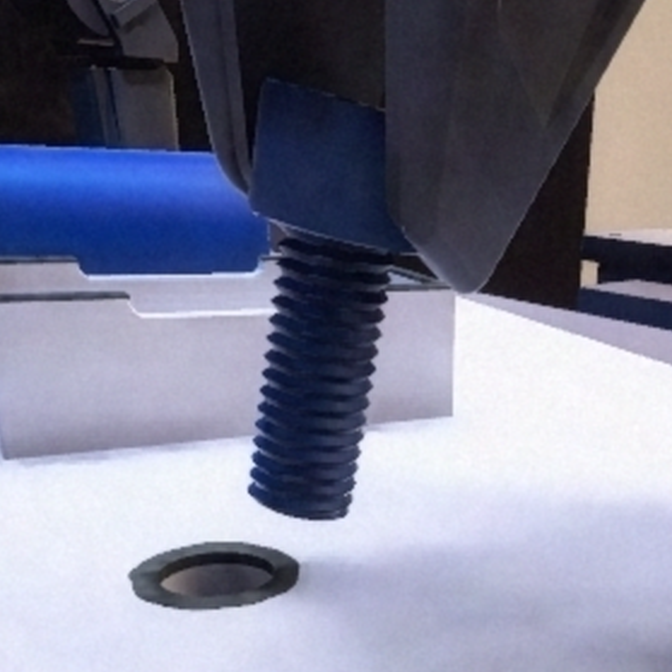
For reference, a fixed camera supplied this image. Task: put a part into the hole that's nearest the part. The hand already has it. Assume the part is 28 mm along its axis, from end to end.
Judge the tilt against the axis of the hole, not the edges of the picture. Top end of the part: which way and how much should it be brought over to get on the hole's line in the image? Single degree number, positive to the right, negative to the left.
-11°
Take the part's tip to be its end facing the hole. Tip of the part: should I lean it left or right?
Right.
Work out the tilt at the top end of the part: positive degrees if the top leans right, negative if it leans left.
+11°
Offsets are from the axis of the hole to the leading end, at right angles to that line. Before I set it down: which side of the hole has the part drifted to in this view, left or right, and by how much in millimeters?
Right, 6.7 millimeters
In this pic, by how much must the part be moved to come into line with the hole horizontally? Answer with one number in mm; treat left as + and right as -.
+6.7 mm
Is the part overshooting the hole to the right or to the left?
right
